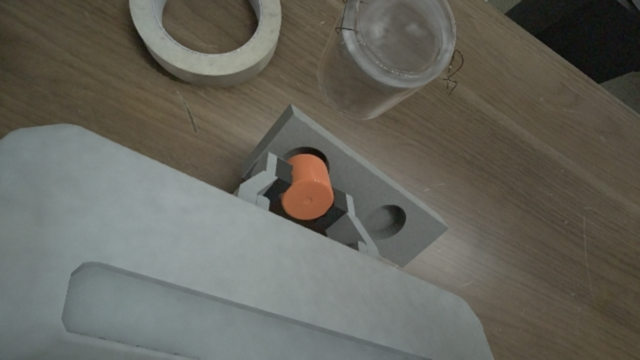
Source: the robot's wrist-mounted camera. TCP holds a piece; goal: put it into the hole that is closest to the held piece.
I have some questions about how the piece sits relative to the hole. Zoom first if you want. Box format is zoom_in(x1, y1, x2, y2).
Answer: zoom_in(250, 120, 350, 220)
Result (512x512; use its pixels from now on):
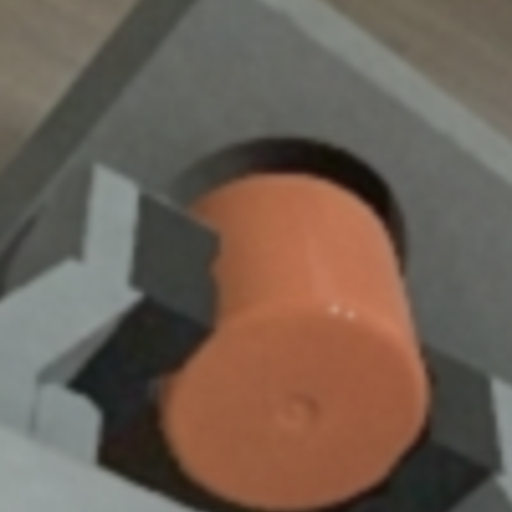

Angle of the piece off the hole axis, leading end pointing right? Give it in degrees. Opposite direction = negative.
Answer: 3.9

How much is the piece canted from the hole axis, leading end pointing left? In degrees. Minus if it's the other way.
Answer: -3.9

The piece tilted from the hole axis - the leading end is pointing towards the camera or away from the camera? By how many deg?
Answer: Towards, 1.5 degrees
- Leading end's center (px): [275, 277]
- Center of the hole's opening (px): [273, 260]
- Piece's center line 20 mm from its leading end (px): [292, 388]
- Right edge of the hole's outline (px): [405, 223]
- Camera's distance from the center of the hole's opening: 18.4 cm
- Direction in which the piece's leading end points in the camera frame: [-0.13, -0.57, 0.81]
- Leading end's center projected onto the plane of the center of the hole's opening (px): [270, 259]
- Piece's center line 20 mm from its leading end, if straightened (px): [304, 380]
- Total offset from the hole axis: 0 mm
